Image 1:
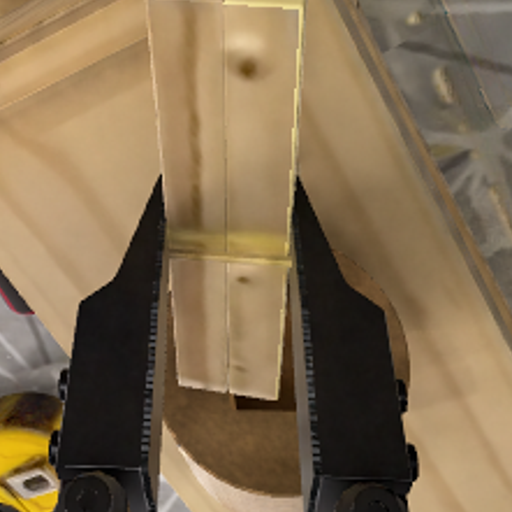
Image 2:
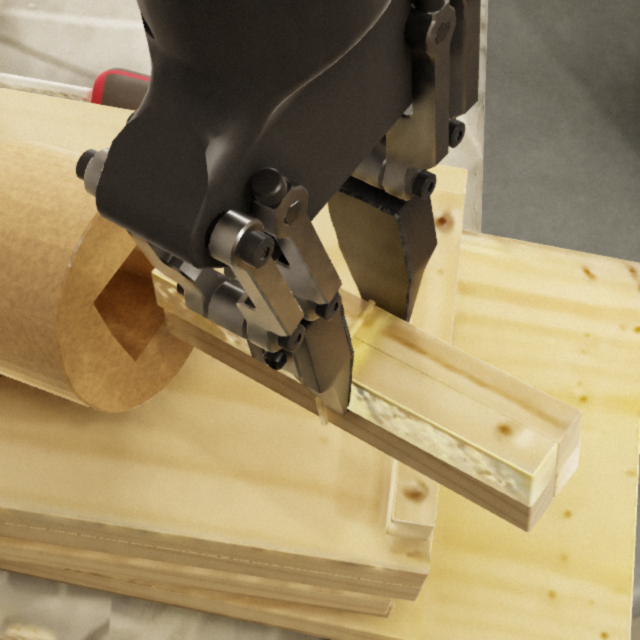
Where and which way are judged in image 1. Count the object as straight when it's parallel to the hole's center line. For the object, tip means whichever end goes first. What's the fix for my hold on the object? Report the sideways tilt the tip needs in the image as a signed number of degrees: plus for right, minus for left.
7°
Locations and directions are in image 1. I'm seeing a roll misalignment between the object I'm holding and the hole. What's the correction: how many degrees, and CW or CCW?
7° CCW
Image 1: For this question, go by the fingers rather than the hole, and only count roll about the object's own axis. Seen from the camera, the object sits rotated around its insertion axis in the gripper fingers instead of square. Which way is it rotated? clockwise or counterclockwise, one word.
clockwise
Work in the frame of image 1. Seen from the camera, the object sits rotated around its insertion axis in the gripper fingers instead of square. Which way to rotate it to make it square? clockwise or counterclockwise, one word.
counterclockwise
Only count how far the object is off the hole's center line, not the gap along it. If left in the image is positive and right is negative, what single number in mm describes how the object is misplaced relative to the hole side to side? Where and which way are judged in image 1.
+11 mm
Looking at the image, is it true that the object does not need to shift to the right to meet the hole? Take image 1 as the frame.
No
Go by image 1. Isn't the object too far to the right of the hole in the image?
No
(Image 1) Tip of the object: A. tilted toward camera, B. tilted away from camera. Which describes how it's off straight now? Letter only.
A
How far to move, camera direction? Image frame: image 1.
2 mm toward the camera.
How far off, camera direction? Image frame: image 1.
2 mm too far from the camera.
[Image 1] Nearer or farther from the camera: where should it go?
nearer
